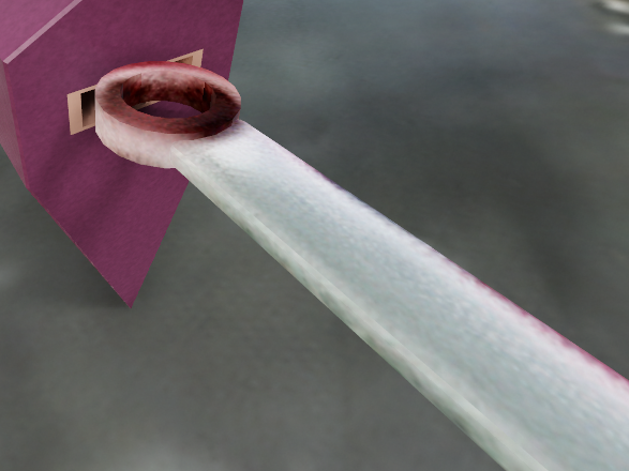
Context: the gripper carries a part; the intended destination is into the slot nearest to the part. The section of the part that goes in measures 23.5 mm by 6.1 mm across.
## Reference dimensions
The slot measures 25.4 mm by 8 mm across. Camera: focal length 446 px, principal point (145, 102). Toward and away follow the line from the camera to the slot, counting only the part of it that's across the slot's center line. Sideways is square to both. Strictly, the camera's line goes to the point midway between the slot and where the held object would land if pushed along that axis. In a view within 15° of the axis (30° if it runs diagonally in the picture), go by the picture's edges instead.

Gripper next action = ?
Tilt the part's rear end 4° down in the image and 5° away from the camera, pivoting on its leading end. Roll it 5° counterclockwise, as seen from its rear end. Move the part 6 mm away from the camera. Then slide it straight in.
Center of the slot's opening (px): (139, 90)
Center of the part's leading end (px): (128, 79)
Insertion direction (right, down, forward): [-0.55, -0.53, 0.64]
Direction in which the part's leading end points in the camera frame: [-0.56, -0.45, 0.70]
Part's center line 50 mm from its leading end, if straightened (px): (366, 305)
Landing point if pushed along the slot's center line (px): (123, 74)
